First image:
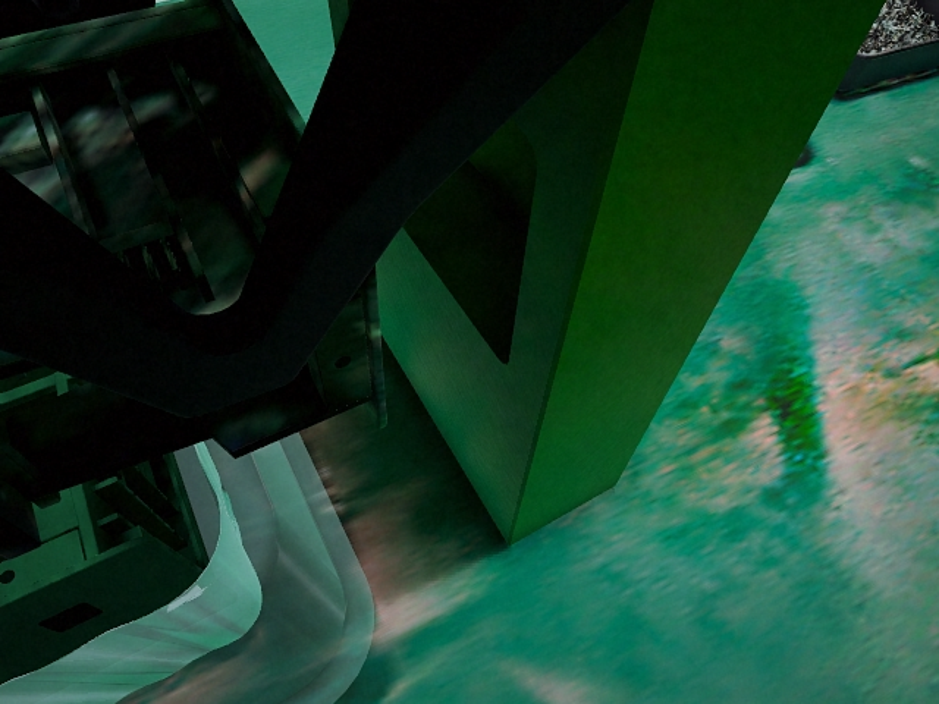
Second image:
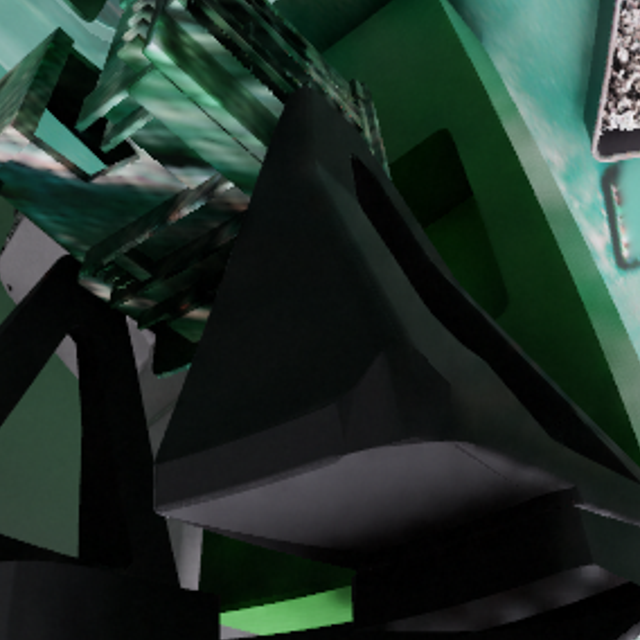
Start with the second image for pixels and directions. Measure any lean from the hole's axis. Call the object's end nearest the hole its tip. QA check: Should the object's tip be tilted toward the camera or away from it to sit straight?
The tip should be tilted 2° toward the camera.

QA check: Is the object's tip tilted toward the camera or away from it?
The tip is tilted 2° away from the camera.

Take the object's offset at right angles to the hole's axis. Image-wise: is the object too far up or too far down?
Too far down

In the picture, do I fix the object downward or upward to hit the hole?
Fix it upward in the picture.
